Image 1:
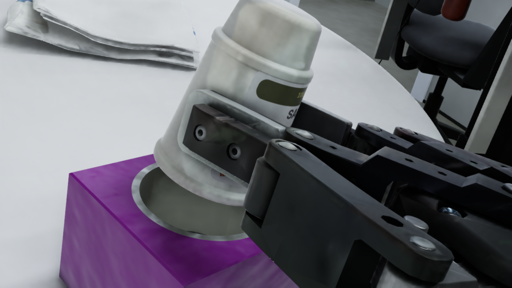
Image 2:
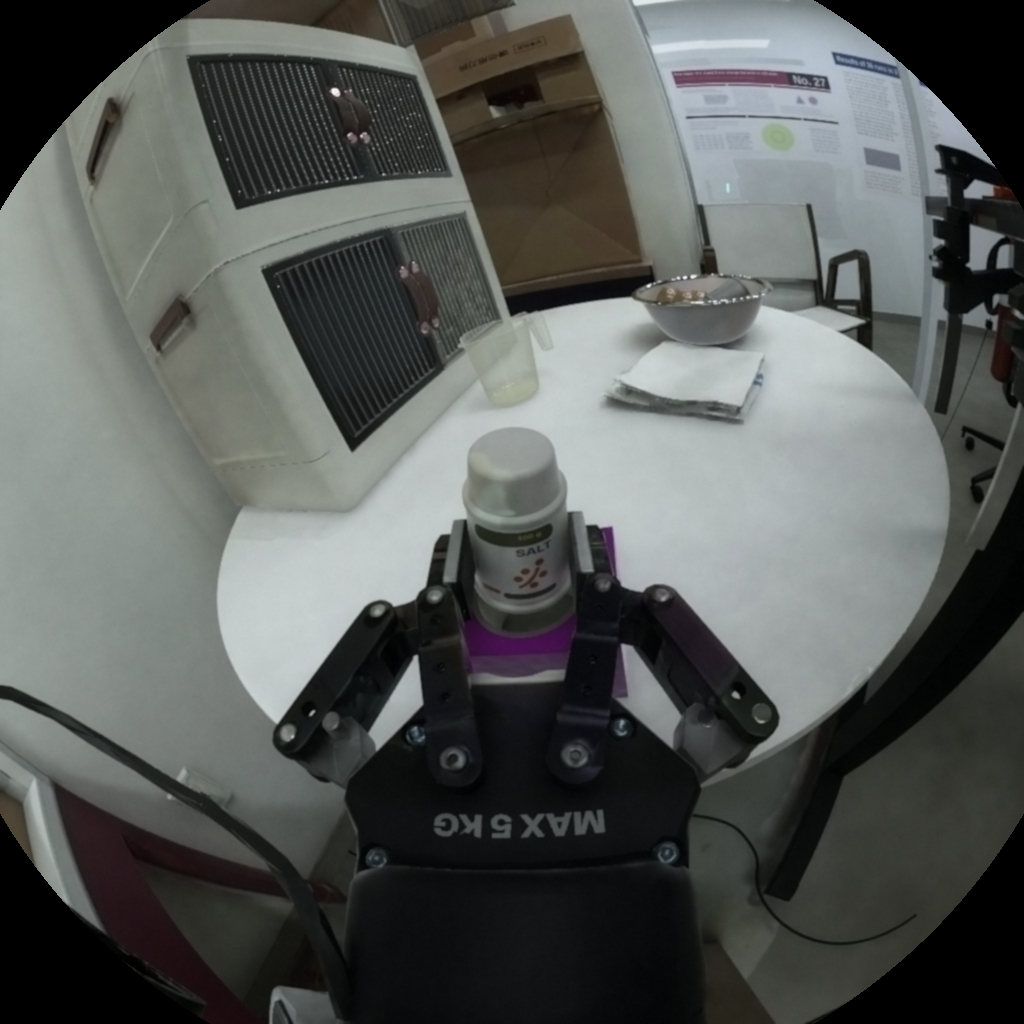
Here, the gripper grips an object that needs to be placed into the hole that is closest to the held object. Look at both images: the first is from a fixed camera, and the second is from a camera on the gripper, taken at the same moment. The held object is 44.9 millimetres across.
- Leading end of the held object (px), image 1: (208, 173)
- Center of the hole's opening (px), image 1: (204, 195)
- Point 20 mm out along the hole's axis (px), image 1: (214, 150)
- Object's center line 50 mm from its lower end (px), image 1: (261, 52)
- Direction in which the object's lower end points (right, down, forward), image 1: [-0.39, 0.86, 0.32]
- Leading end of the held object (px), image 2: (522, 573)
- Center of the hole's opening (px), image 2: (528, 587)
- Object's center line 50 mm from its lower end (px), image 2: (514, 486)
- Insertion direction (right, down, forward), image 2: [0.28, 0.75, 0.60]
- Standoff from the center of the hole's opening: 9.7 mm
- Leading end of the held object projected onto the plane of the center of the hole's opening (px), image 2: (528, 586)
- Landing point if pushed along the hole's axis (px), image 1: (204, 195)
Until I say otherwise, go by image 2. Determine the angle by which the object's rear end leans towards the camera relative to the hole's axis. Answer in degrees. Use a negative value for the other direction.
7
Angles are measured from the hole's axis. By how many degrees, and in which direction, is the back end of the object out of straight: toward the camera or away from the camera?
7°, toward the camera
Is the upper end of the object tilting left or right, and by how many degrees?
Right, 10 degrees
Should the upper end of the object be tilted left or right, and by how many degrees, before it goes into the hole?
Left, 10 degrees
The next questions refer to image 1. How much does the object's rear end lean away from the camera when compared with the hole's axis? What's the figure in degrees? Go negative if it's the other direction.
7
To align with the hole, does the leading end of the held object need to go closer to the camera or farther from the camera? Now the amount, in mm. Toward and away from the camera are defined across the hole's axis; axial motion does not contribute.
Closer, 0.3 mm
